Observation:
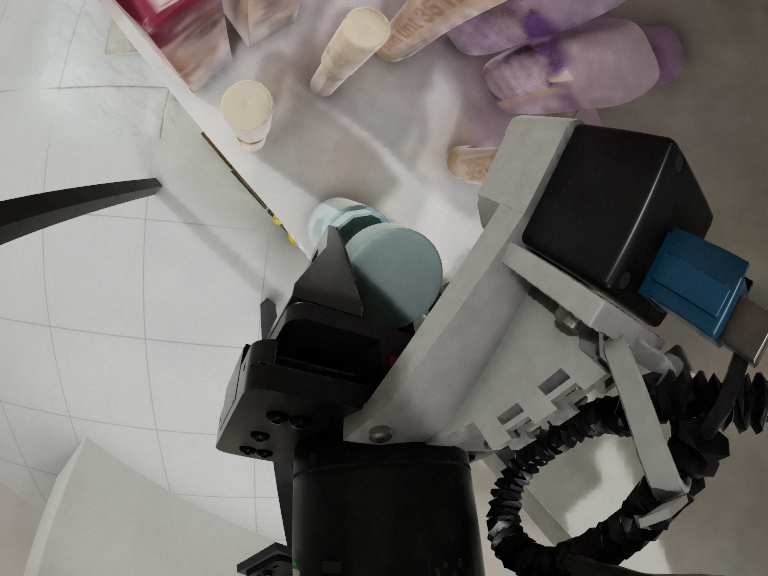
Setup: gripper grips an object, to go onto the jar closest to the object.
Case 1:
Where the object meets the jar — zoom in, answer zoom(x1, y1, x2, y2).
zoom(310, 200, 480, 370)
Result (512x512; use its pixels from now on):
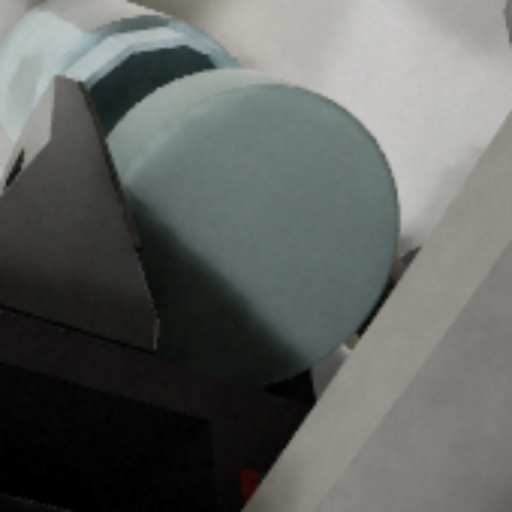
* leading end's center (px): [221, 211]
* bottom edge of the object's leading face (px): [221, 345]
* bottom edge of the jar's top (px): [170, 252]
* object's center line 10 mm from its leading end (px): [246, 232]
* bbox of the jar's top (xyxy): [62, 39, 270, 251]
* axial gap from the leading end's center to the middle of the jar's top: 23 mm
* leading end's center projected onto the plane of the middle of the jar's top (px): [174, 173]

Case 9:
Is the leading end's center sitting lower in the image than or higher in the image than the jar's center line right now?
lower

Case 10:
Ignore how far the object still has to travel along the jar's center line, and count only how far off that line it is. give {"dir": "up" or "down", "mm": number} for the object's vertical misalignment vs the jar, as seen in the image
{"dir": "down", "mm": 4}
